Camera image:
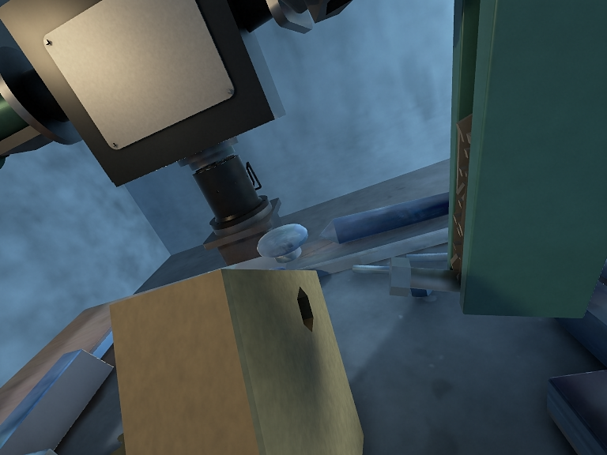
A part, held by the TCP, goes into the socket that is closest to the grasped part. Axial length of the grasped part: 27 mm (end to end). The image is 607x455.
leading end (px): [390, 275]
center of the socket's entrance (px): [305, 308]
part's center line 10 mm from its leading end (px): [426, 278]
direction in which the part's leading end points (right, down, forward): [-0.97, -0.05, 0.24]
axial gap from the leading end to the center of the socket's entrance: 25.7 mm
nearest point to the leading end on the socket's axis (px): [394, 284]
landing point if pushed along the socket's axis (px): [309, 298]
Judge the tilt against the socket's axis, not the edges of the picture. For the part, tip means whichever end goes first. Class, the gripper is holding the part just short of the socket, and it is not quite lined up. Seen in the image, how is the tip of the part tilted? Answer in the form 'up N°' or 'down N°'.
up 21°
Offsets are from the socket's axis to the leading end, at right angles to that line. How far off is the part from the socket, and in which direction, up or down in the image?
2.6 mm up
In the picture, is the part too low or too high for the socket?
It's too high in the picture.
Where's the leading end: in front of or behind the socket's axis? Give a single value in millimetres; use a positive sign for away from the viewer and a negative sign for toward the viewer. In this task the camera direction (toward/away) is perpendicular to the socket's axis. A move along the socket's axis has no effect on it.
6.7
